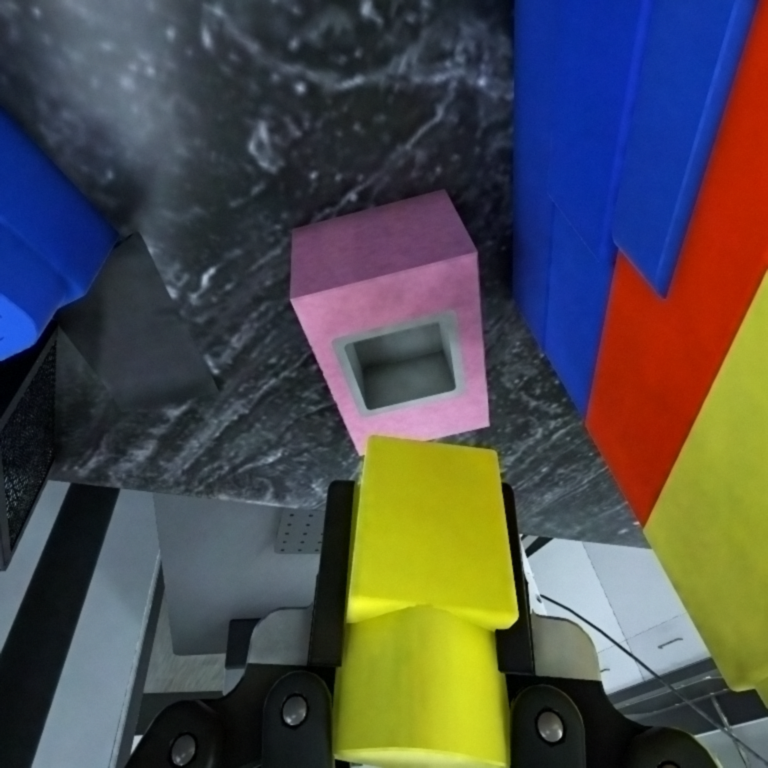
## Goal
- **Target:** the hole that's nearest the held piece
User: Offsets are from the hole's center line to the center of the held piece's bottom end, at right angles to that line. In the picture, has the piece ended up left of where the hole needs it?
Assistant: Yes
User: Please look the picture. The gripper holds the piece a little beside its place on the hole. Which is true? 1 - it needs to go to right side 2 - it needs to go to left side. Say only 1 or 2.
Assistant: 1
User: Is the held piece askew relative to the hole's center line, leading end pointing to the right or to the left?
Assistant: right
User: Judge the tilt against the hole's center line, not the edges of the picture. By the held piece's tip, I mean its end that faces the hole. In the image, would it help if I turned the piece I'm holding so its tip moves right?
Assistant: No
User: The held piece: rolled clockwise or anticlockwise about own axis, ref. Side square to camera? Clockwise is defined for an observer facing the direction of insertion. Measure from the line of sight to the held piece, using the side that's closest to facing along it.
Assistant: clockwise
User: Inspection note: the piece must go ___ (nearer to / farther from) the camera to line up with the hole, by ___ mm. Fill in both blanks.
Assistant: Farther from, 11.6 mm
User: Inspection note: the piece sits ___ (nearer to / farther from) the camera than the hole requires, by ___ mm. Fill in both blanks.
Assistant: Nearer to, 11.6 mm
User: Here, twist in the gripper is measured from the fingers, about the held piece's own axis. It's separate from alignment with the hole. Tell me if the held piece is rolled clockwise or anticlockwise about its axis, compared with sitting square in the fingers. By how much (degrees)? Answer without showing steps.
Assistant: 9.5 deg clockwise
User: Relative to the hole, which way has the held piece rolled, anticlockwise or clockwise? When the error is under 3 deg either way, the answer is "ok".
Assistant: clockwise
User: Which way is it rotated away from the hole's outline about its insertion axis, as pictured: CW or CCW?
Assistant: CW
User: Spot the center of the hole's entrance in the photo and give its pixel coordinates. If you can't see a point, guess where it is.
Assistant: (403, 368)
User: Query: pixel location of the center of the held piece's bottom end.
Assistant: (422, 477)
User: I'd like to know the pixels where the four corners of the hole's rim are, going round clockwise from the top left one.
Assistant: (343, 344), (446, 319), (456, 389), (367, 410)
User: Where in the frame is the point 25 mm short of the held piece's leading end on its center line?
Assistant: (421, 572)
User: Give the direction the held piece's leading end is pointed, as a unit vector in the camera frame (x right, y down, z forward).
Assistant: [0.07, -0.71, 0.70]
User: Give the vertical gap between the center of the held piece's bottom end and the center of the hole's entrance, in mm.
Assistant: 53.2
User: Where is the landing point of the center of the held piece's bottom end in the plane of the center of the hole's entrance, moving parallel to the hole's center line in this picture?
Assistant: (394, 346)
